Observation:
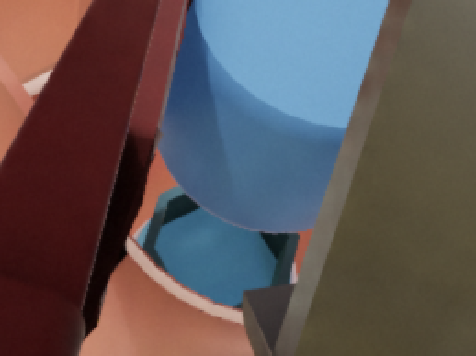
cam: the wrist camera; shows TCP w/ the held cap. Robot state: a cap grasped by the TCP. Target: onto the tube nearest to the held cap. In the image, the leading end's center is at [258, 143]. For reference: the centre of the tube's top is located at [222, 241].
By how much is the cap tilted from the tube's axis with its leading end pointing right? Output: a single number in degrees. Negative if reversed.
-4
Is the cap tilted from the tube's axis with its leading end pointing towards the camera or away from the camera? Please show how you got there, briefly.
Leading end at [258, 143]
20 mm back along its center line: [316, 30]
If it were straight, that would be at [294, 47]
The difference has a component of 26.0 px away from the camera
At about 8.04 px/mm, that's 26.0 / 8.04 = 3.2 mm
Its upper end leans asin(3.2 / 20) = 9° that way, so its leading end points towards the camera
Answer: Towards
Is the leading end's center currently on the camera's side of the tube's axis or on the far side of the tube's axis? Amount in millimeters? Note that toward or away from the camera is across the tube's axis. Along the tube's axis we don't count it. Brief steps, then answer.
Leading end at [258, 143], tube at [222, 241]
Gap along the axis ≈ 22.9 mm
Pushed straight on, it lands at [227, 225]
Its miss has a component of 16.5 px away from the camera
Scale that way ≈ 6.92 px/mm
Offset = 16.5 / 6.92 = 2.4 mm
Answer: Far side, 2.4 mm
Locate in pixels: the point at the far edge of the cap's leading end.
[285, 67]
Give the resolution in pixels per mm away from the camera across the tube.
7.0
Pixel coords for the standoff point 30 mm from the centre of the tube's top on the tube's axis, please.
[264, 129]
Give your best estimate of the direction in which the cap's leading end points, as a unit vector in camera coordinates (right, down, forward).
[-0.28, 0.60, 0.75]
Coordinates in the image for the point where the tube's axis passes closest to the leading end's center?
[252, 160]
